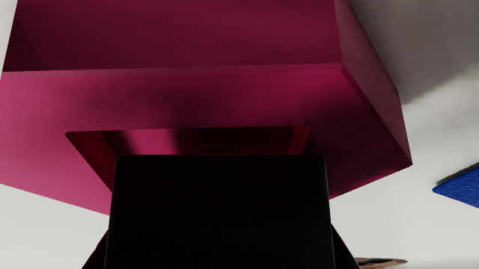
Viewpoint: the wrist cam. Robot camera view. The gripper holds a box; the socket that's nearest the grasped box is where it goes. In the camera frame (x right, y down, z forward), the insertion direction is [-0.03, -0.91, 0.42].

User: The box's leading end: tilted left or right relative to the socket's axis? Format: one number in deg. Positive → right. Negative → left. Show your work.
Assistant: Leading end at (222, 185)
20 mm back along its center line: (222, 259)
If it were straight, that would be at (223, 259)
The difference has a component of 1.5 px left
At about 3.88 px/mm, that's 1.5 / 3.88 = 0.4 mm
Its rear end leans asin(0.4 / 20) = 1° that way, so its leading end points right
Final answer: +1

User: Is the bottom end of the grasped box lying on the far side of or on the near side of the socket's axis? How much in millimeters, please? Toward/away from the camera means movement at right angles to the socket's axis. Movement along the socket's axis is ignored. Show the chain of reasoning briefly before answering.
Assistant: Leading end at (222, 185), socket at (197, 173)
Gap along the axis ≈ 2.0 mm
Pushed straight in, it lands at (222, 178)
Its miss has a component of 6.2 px to the far side
Scale that way ≈ 1.25 px/mm
Offset = 6.2 / 1.25 = 5.0 mm
Final answer: 5.0 mm to the far side

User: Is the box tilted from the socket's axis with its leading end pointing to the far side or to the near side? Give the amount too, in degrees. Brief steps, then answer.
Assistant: Leading end at (222, 185)
20 mm back along its center line: (222, 259)
If it were straight, that would be at (223, 259)
The difference has a component of 0.2 px to the far side
At about 0.7 px/mm, that's 0.2 / 0.7 = 0.3 mm
Its rear end leans asin(0.3 / 20) = 1° that way, so its leading end points to the near side
Final answer: 1° to the near side

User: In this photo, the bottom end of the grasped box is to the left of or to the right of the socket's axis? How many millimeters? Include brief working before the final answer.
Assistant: Leading end at (222, 185), socket at (197, 173)
Gap along the axis ≈ 2.0 mm
Pushed straight in, it lands at (222, 178)
Its miss has a component of 24.8 px right
Scale that way ≈ 3.68 px/mm
Offset = 24.8 / 3.68 = 6.7 mm
Final answer: 6.7 mm right
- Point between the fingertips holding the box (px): (222, 206)
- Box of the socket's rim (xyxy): [62, 124, 311, 205]
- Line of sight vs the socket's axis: 70°
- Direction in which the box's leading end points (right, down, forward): [-0.01, -0.91, 0.41]
